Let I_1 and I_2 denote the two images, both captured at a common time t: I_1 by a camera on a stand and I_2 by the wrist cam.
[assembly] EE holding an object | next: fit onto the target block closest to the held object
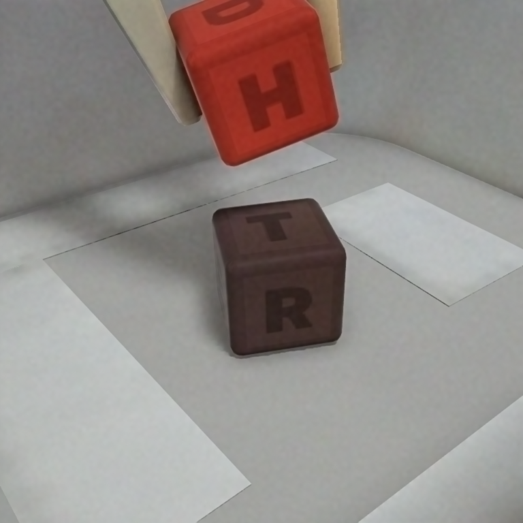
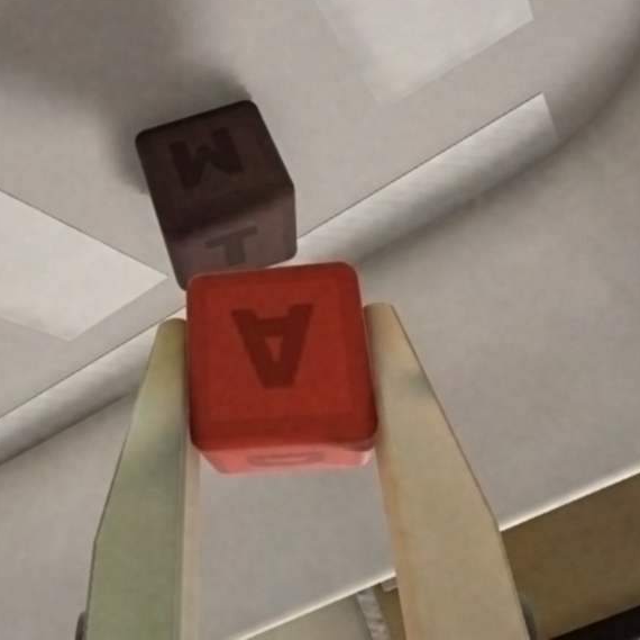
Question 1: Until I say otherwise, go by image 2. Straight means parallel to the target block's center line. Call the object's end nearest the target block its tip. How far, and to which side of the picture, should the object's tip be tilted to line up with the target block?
16° to the left

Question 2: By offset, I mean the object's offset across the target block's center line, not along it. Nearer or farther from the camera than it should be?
nearer

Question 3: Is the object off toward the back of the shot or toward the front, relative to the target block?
Toward the front

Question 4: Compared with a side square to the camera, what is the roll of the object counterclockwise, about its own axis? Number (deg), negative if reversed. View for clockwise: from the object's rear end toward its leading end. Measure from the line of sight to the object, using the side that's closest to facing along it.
2

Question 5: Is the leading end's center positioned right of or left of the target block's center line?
right

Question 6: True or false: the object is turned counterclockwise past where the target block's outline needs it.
True

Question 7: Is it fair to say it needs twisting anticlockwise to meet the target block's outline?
No

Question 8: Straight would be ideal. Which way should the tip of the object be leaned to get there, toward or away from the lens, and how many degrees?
Away from the lens, 6°

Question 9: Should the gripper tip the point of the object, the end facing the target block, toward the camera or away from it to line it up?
Away from it

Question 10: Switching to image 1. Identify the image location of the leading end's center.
(269, 123)

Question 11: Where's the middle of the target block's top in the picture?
(275, 226)

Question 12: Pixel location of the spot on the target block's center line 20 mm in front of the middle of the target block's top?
(274, 162)

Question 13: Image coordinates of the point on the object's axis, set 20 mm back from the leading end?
(250, 60)

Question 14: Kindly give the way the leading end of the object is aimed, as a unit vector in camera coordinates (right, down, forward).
[0.26, 0.69, 0.67]

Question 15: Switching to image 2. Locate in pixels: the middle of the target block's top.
(237, 247)

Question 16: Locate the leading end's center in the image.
(274, 293)

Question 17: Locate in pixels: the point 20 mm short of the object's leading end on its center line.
(282, 385)

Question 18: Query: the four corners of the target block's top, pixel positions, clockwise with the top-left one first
(166, 232), (295, 191), (297, 260), (185, 297)

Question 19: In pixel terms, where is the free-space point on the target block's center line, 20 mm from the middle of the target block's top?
(262, 314)

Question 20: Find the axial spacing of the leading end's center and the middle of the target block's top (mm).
24.6

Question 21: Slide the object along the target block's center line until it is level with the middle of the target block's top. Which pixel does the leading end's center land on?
(239, 206)

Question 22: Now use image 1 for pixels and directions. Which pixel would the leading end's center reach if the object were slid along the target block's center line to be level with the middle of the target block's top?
(270, 198)

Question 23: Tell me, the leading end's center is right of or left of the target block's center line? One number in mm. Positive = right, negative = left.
-1.3

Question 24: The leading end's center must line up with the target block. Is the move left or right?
right
